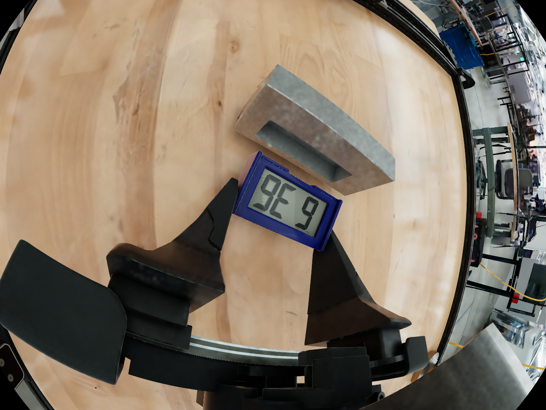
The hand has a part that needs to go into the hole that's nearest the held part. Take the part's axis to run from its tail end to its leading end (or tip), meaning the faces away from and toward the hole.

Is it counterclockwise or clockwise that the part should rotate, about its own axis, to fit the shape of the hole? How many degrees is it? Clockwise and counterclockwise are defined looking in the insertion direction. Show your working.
Across its leading end, its midline runs from x=254, y=152 to x=335, y=200
Matched to the hole, that would run from x=253, y=152 to x=335, y=200
So it's rolled about 1° clockwise
Final answer: counterclockwise, 1°
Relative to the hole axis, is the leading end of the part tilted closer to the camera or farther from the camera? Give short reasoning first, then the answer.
If it were straight, the part would be seen about 61° from end-on
It's seen about 75° from end-on
Its tail end leans 75 - 61 = 14° farther from the camera, so its leading end points closer to the camera
Final answer: closer
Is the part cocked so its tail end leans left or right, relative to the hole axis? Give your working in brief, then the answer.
Leading end at x=298, y=178
30 mm back along its center line: x=278, y=225
If it were straight, that would be at x=285, y=226
The difference has a component of 6.8 px left
At about 1.82 px/mm, that's 6.8 / 1.82 = 3.7 mm
Its tail end leans asin(3.7 / 30) = 7° that way, so its leading end points right
Final answer: left
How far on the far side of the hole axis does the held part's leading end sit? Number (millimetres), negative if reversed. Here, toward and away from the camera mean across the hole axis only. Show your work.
Leading end at x=298, y=178, hole at x=306, y=155
Gap along the axis ≈ 16.0 mm
Pushed straight in, it lands at x=304, y=156
Its miss has a component of 1.7 px farther from the camera
Scale that way ≈ 0.92 px/mm
Offset = 1.7 / 0.92 = 1.8 mm
Final answer: 1.8
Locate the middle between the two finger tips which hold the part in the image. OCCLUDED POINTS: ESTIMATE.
x=281, y=210
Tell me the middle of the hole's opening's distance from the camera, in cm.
13.5 cm
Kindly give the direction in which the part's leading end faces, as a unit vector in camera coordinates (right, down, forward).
[0.40, -0.91, 0.11]
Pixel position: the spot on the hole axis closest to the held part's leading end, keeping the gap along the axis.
x=300, y=176
